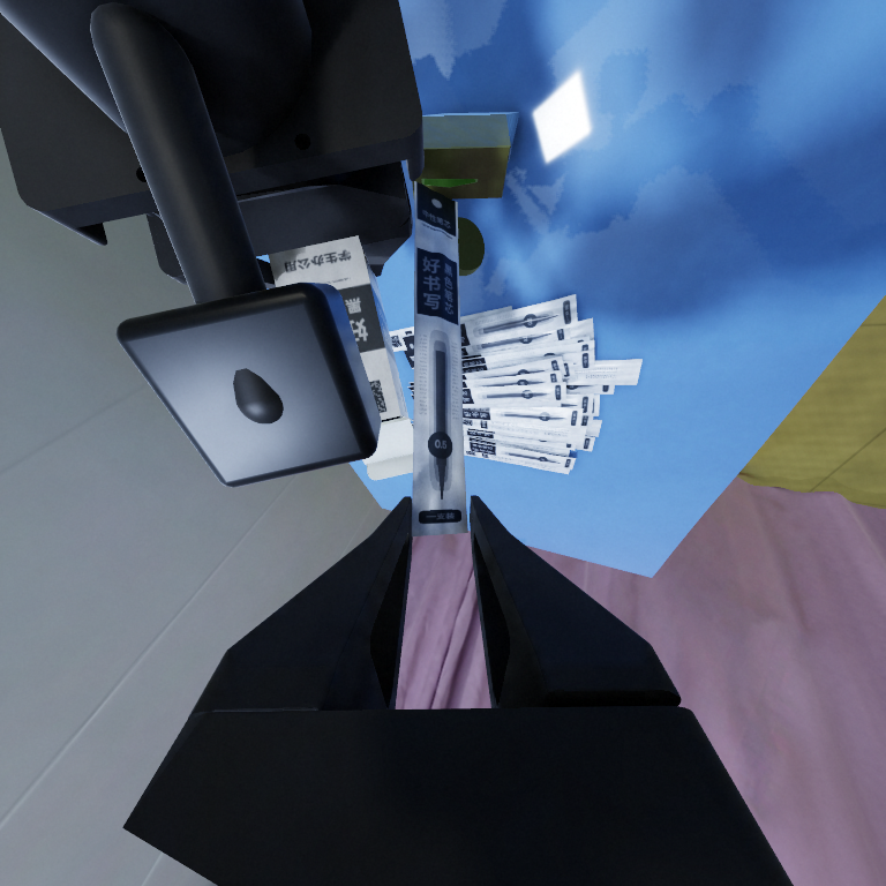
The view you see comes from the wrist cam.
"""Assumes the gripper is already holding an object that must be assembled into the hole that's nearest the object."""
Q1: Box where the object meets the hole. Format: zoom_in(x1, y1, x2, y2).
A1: zoom_in(330, 170, 540, 380)
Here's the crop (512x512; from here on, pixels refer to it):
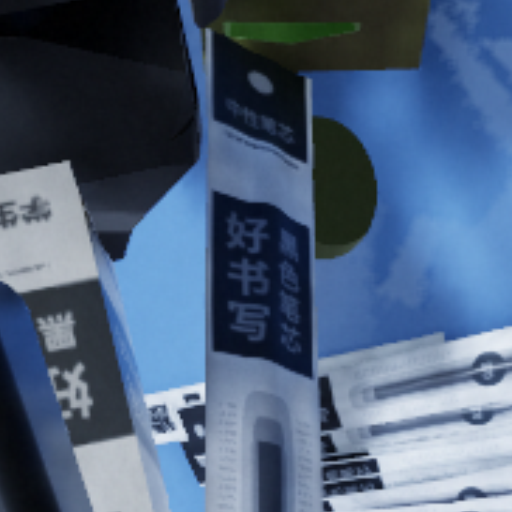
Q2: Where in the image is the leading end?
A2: (260, 55)
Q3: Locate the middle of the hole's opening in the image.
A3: (292, 33)
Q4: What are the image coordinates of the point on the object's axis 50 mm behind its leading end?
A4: (262, 247)
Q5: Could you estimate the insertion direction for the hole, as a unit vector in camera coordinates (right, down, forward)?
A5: [-0.02, -0.95, 0.31]
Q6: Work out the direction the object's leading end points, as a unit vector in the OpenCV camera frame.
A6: [-0.01, -0.98, 0.21]
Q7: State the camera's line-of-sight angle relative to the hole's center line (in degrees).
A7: 30 degrees
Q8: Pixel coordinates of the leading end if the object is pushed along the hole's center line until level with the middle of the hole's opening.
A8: (259, 34)
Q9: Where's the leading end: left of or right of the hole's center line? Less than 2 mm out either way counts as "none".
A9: Left
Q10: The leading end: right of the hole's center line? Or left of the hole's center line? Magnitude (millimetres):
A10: Left, 7.3 mm
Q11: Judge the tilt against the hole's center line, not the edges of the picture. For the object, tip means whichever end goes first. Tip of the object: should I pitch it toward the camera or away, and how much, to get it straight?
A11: Away, 6°
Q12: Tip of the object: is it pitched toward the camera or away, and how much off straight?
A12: Toward, 6°
